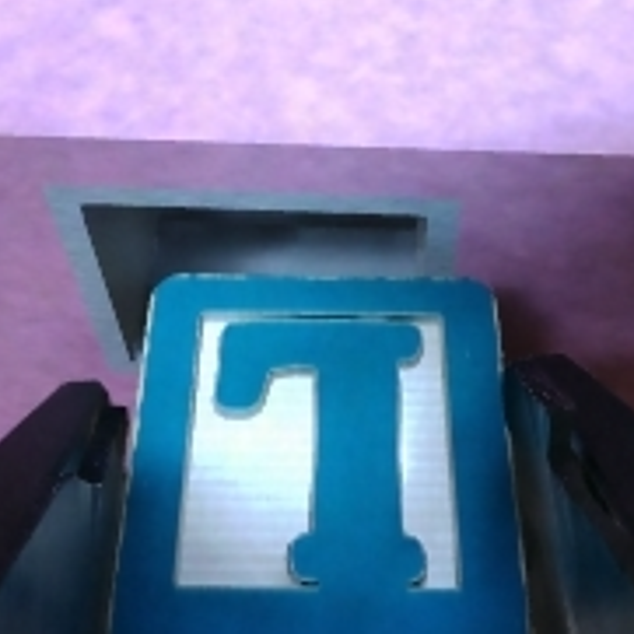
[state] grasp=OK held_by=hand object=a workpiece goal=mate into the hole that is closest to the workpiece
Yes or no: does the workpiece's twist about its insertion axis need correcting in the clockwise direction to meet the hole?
No
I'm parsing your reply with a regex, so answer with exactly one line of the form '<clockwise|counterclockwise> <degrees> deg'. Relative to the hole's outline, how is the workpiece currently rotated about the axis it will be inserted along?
clockwise 2.4 deg
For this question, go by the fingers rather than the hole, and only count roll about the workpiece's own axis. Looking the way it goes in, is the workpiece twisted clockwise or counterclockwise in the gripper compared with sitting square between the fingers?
It's twisted clockwise in the gripper.
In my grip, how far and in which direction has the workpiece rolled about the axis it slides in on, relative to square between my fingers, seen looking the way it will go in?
2.3° clockwise
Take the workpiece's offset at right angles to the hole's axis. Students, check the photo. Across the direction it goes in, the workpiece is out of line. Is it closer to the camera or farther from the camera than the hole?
Farther
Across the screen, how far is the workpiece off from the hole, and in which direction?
6.3 mm to the right
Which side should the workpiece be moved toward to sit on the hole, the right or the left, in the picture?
left
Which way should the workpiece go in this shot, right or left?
It should go left.
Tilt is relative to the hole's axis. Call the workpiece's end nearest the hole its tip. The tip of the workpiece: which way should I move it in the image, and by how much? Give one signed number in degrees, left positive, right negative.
-3.1°
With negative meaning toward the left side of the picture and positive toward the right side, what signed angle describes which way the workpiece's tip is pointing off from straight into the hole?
-3.1°
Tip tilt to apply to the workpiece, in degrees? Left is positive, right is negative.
-3.1°
